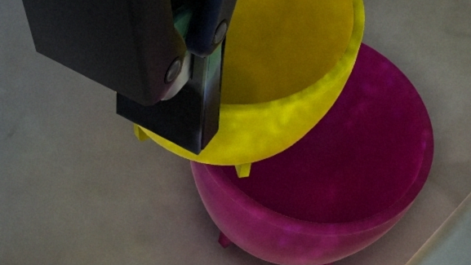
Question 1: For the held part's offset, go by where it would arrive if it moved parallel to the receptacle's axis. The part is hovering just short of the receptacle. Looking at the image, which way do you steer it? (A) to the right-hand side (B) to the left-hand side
A
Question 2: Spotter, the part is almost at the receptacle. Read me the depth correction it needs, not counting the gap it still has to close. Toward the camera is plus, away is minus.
-10.3 mm
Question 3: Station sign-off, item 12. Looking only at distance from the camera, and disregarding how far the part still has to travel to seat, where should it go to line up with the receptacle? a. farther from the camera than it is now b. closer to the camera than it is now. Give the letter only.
a
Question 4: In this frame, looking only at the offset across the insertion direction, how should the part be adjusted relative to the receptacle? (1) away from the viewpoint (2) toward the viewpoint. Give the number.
1
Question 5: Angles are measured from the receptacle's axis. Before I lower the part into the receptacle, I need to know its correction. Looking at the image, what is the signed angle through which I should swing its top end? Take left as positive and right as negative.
-7°
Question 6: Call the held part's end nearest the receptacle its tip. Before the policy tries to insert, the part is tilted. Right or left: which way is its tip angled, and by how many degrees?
Right, 7 degrees
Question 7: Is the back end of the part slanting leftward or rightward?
It slants leftward.
